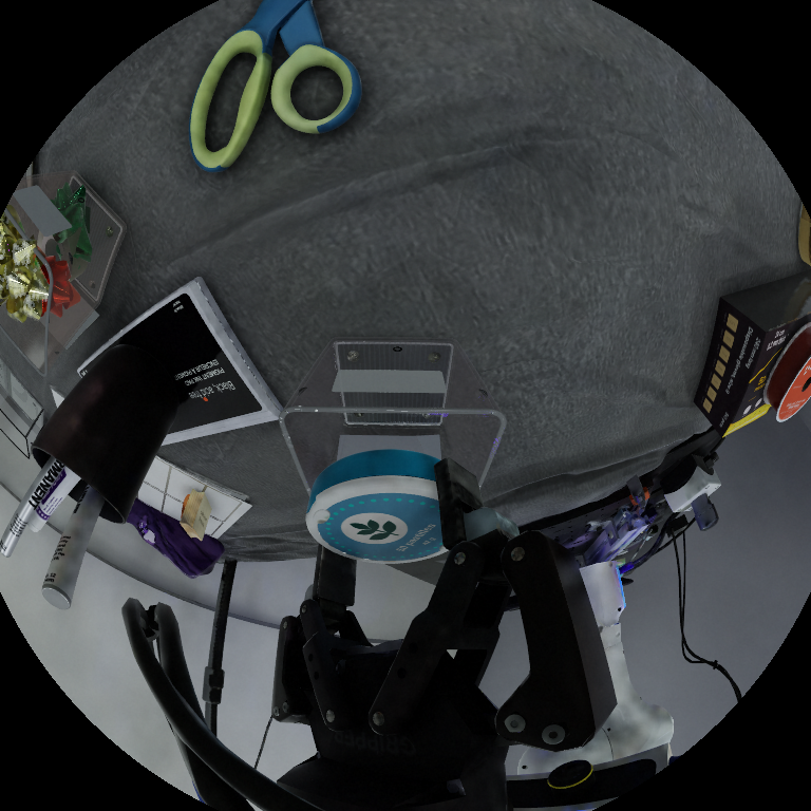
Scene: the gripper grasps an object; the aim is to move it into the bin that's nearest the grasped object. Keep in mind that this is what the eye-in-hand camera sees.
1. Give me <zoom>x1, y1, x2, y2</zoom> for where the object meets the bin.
<zoom>110, 240, 580, 710</zoom>
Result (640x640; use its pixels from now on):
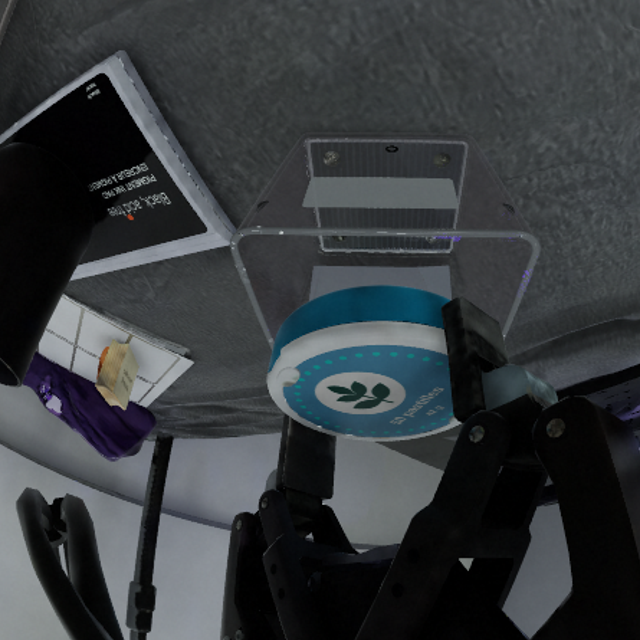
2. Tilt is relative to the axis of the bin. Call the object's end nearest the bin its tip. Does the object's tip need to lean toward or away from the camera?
It needs to lean toward the camera.
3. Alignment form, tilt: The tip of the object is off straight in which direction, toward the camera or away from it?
The tip is off straight by 5.5° away from the camera.
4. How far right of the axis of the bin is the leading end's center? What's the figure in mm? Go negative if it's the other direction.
-1
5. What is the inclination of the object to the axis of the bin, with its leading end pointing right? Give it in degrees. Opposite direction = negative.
-1.3
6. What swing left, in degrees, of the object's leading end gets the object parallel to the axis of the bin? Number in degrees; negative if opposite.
-1.3
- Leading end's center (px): [381, 351]
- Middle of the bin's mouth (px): [384, 325]
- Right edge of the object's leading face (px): [481, 349]
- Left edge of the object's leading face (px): [281, 349]
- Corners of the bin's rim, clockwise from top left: [230, 234], [539, 238], [484, 376], [286, 374]
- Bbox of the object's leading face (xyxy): [279, 281, 482, 398]
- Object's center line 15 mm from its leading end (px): [381, 386]
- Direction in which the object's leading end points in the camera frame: [-0.04, -0.62, 0.78]
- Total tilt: 5.6°
